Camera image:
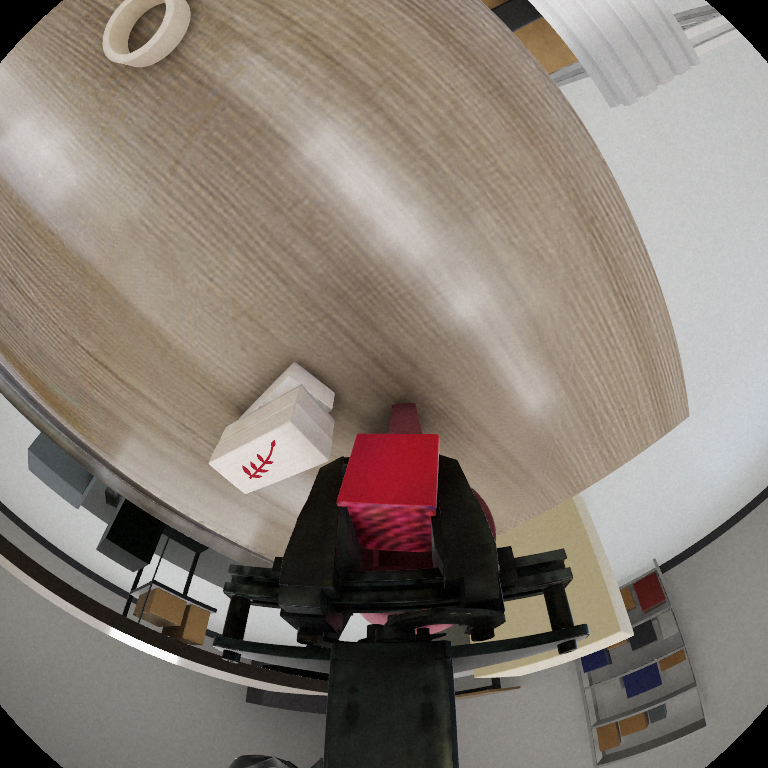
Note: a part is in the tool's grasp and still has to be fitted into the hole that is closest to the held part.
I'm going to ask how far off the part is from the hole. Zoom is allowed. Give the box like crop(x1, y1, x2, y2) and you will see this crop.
crop(280, 410, 480, 610)
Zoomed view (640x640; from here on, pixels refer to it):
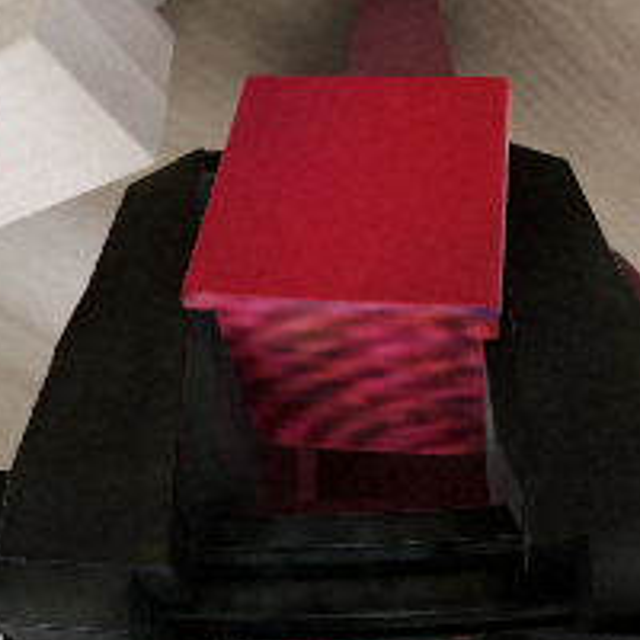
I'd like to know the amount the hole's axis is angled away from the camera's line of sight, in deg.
30 degrees
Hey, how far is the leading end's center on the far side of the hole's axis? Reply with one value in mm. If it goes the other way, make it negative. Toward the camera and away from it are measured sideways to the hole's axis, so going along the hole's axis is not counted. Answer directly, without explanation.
-1
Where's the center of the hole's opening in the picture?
[417, 388]
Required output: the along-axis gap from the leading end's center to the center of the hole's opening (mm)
13 mm
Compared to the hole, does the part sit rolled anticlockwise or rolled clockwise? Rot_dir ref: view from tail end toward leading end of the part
clockwise
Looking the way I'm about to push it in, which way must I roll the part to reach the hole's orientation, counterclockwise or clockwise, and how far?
Counterclockwise, 8°.
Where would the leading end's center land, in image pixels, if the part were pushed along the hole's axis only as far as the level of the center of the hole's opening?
[389, 396]
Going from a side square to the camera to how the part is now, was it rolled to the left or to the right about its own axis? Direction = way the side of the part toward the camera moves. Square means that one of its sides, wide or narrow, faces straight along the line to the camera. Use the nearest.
left
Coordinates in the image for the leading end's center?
[381, 341]
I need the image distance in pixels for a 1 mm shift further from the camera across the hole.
6.8
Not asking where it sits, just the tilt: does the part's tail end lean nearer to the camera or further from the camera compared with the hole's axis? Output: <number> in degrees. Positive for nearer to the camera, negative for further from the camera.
-1
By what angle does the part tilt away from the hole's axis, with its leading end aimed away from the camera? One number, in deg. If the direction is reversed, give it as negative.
-1
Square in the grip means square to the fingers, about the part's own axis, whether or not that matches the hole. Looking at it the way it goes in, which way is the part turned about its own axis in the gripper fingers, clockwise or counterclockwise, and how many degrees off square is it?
8° clockwise
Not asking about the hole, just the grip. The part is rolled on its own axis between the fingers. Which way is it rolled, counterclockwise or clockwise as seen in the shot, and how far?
Clockwise, 8°
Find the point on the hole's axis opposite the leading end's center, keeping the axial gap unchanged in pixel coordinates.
[411, 333]
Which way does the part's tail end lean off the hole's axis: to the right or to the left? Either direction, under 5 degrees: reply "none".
none
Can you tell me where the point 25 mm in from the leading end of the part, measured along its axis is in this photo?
[360, 200]
